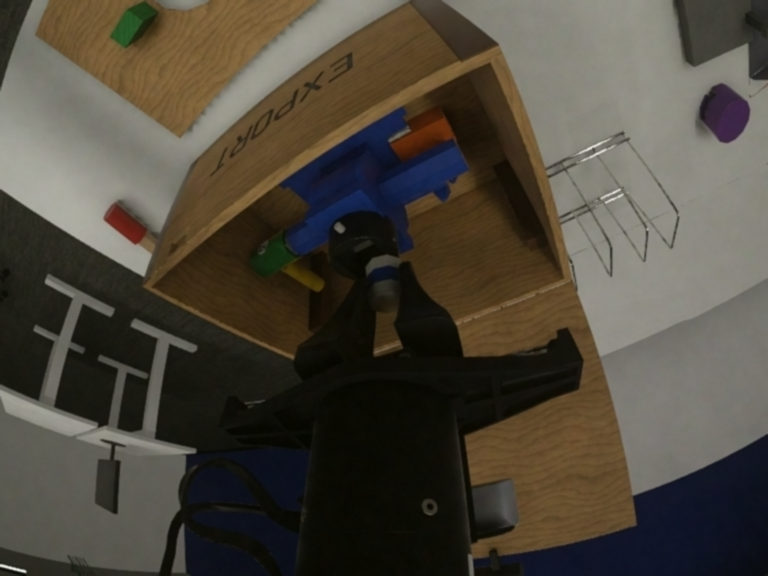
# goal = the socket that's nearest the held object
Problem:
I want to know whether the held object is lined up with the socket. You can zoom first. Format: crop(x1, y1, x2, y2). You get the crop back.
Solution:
crop(310, 190, 490, 370)
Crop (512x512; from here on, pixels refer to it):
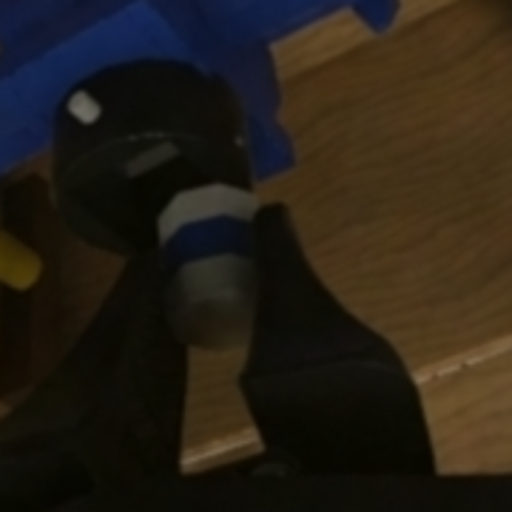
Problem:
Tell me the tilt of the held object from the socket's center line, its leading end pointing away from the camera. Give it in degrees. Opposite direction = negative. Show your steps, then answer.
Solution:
If it were straight, the held object would be seen about 52° from end-on
It's seen about 52° from end-on
Its rear end leans 52 - 52 = 0°
=> 0
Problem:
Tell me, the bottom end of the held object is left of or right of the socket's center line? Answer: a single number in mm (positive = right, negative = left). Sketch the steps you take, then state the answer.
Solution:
Leading end at [211, 211], socket at [153, 201]
Gap along the axis ≈ 5.7 mm
Pushed straight in, it lands at [209, 191]
Its miss has a component of 56.3 px right
Scale that way ≈ 4.47 px/mm
Offset = 56.3 / 4.47 = 12.6 mm
=> +12.6
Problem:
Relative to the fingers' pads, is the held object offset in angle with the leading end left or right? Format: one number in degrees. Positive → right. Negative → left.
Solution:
0
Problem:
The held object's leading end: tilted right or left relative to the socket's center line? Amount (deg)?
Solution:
0°
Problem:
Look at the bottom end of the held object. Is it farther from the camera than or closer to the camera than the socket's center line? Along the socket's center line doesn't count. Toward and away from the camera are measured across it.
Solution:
Closer
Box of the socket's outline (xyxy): [62, 139, 241, 254]
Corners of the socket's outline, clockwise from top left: [62, 192], [168, 139], [241, 209], [141, 254]
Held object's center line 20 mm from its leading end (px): [220, 286]
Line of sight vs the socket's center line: 51°
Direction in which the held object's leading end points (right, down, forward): [-0.09, -0.82, 0.56]
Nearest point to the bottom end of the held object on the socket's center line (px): [155, 221]
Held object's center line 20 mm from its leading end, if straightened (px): [219, 287]
